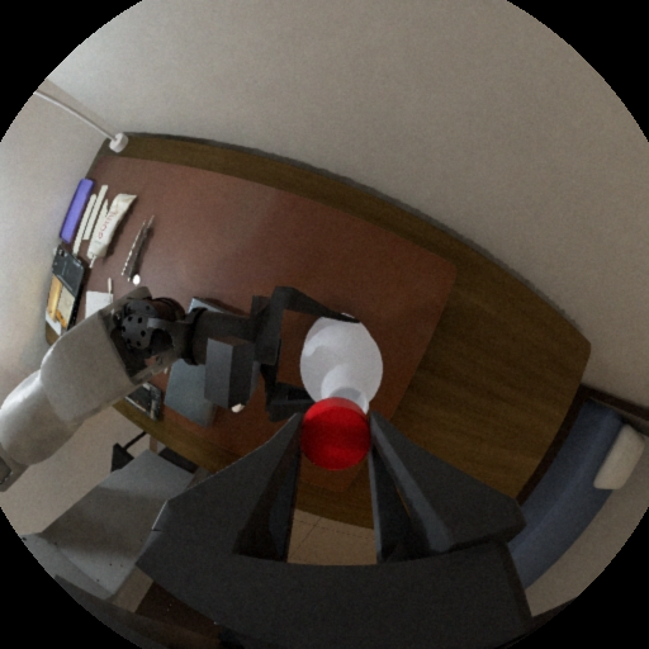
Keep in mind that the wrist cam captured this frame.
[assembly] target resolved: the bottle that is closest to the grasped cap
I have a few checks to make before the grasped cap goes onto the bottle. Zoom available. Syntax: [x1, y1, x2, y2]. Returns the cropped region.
[290, 350, 420, 480]
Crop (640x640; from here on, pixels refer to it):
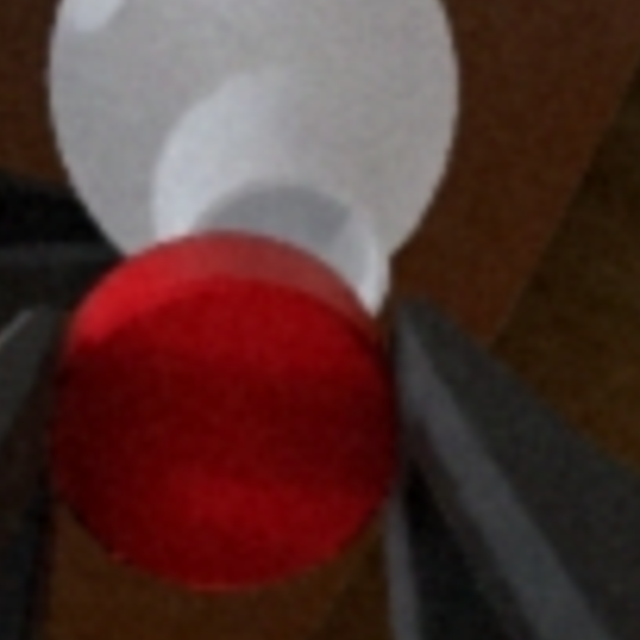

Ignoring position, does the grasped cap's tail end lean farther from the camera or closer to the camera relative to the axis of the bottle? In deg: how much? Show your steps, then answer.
If it were straight, the grasped cap would be seen about 28° from end-on
It's seen about 22° from end-on
Its tail end leans 28 - 22 = 6° closer to the camera, so its leading end points farther from the camera
So: Closer, 6°
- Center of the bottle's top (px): (283, 274)
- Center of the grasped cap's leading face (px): (223, 381)
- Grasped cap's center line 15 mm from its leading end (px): (225, 444)
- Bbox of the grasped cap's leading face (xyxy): [61, 229, 384, 520]
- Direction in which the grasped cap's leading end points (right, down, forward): [0.02, 0.03, 1.00]
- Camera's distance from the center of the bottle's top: 14.9 cm
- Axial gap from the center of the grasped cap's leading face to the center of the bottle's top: 26.5 mm
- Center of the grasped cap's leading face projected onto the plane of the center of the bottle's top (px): (219, 277)
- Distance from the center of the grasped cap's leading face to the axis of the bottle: 7.4 mm
